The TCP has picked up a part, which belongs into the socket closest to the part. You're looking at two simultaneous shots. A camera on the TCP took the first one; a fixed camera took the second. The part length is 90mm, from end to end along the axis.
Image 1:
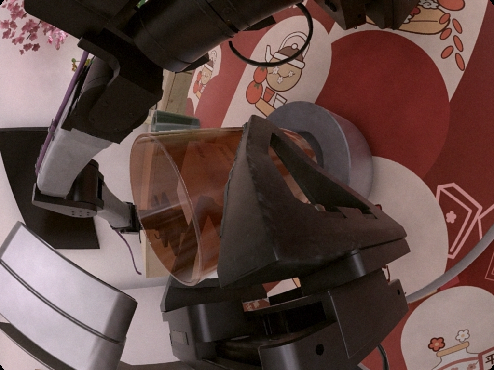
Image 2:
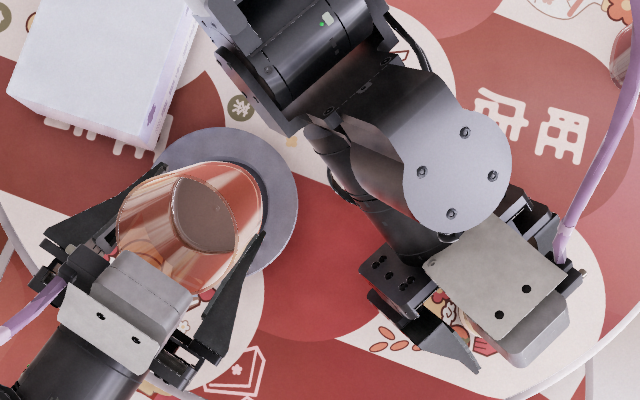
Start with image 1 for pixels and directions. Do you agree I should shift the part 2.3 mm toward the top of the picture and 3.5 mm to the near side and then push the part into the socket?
Not yet. That move goes the wrong way. Tilt the part's tail end 13° toward the top of the picture and 12° to the far side, pivoting on its leading end. Move the part 2.3 mm toward the top of the picture and 3.5 mm to the far side. Then push it straight in.
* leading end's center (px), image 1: (277, 172)
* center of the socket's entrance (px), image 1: (286, 169)
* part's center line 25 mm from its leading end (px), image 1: (254, 179)
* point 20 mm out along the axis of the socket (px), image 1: (266, 168)
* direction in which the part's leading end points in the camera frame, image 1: [0.68, -0.24, 0.70]
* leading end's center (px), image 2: (216, 207)
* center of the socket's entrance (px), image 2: (220, 203)
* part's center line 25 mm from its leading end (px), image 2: (207, 214)
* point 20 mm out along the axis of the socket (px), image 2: (218, 200)
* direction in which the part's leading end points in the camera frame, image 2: [0.10, -0.16, 0.98]
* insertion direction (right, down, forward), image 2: [-0.07, 0.10, 0.99]
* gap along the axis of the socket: 12.9 mm
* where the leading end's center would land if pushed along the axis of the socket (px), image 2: (218, 209)
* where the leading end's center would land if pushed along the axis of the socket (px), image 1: (290, 172)
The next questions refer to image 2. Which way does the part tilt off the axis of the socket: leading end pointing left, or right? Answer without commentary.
right
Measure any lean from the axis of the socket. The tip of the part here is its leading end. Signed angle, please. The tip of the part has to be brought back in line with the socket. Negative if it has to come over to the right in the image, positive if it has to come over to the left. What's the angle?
10°
